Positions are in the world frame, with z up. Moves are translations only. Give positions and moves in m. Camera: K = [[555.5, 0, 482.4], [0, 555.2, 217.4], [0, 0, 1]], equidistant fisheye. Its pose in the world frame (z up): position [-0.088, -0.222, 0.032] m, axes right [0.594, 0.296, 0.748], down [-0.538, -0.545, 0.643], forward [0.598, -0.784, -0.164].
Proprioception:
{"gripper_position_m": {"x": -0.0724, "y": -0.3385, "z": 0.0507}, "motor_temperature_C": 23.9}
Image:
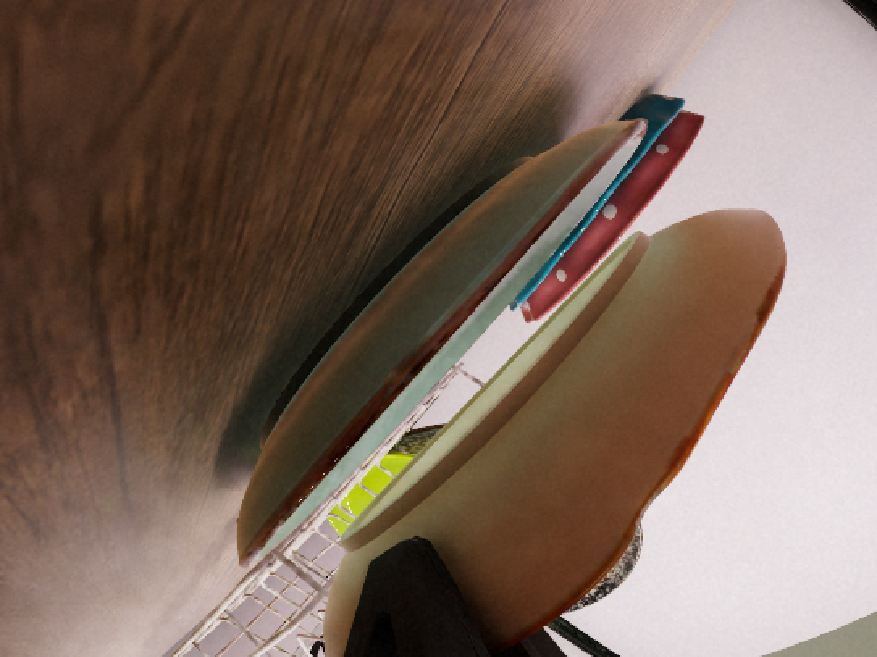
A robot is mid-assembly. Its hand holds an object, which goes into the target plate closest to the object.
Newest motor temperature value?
23.9 C
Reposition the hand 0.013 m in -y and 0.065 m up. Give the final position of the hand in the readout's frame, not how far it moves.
{"x": -0.0724, "y": -0.3515, "z": 0.1157}
